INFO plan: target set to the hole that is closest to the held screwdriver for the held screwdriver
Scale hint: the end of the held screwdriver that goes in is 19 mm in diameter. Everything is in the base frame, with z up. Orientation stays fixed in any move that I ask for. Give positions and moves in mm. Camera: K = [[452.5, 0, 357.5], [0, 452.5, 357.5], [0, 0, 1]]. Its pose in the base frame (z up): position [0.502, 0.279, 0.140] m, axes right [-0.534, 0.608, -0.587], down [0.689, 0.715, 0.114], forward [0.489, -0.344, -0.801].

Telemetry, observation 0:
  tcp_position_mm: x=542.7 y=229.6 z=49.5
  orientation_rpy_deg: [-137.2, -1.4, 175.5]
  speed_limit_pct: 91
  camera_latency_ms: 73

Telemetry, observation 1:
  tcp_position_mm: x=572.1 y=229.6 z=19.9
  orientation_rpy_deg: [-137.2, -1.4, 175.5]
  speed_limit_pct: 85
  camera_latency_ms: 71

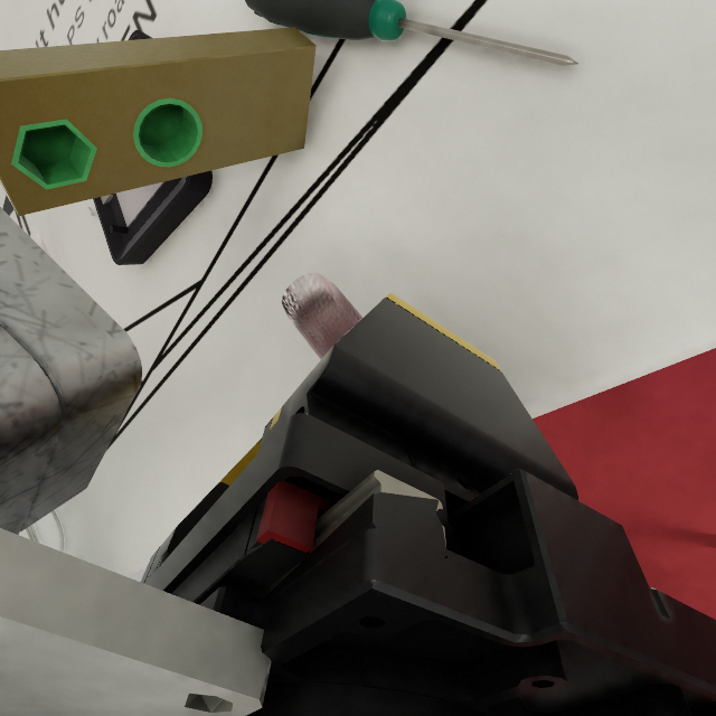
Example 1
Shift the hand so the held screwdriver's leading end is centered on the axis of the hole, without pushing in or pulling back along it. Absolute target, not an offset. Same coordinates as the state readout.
x=572.0 y=229.6 z=20.0
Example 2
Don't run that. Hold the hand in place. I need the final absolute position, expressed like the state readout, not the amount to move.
x=572.1 y=229.6 z=19.9
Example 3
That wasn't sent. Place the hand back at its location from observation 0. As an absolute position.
x=542.7 y=229.6 z=49.5
